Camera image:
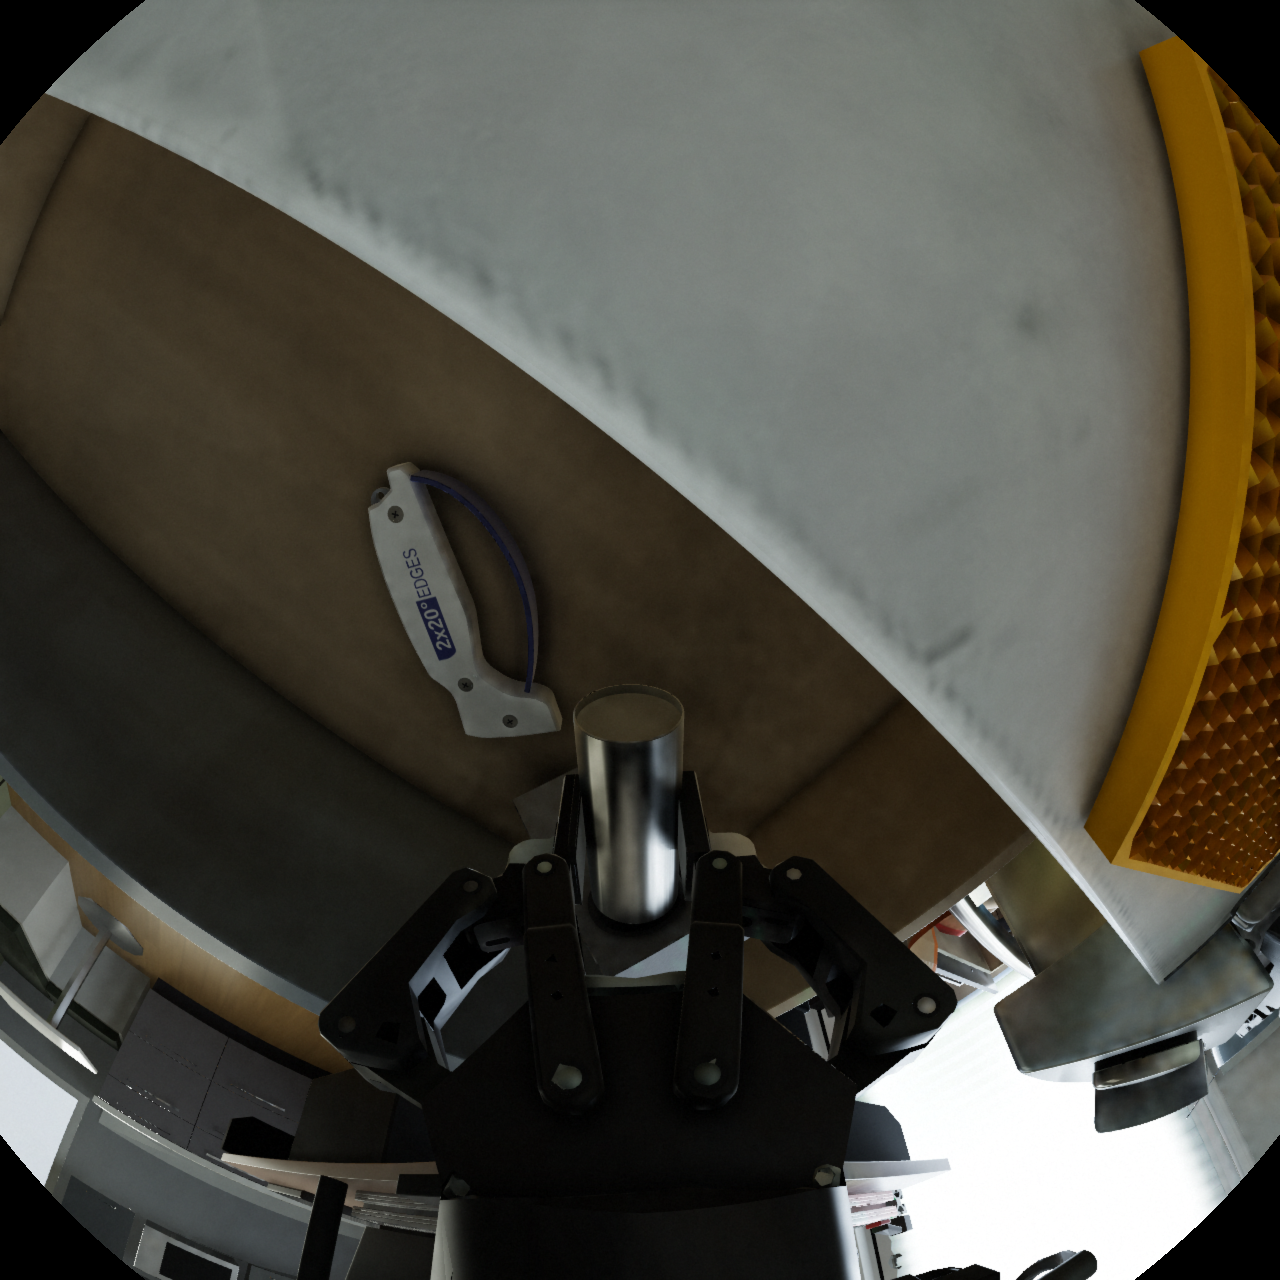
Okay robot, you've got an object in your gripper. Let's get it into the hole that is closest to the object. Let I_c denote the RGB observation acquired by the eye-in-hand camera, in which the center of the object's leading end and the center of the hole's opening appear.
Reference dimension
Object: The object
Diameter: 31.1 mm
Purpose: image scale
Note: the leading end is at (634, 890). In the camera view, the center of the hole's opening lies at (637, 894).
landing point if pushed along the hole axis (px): (638, 898)
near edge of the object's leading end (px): (648, 922)
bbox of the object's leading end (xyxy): [591, 860, 677, 924]
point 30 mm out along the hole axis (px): (614, 842)
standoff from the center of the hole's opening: 5.0 mm
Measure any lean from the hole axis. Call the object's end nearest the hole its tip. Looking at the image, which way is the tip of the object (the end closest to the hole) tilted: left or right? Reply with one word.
left
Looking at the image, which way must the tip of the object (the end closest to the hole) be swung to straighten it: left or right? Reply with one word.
right
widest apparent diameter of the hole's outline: 92 px
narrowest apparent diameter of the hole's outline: 69 px
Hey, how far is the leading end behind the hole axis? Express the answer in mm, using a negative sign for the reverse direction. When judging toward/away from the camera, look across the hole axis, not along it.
-2.1
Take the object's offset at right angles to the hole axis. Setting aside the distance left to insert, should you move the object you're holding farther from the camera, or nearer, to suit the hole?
Farther
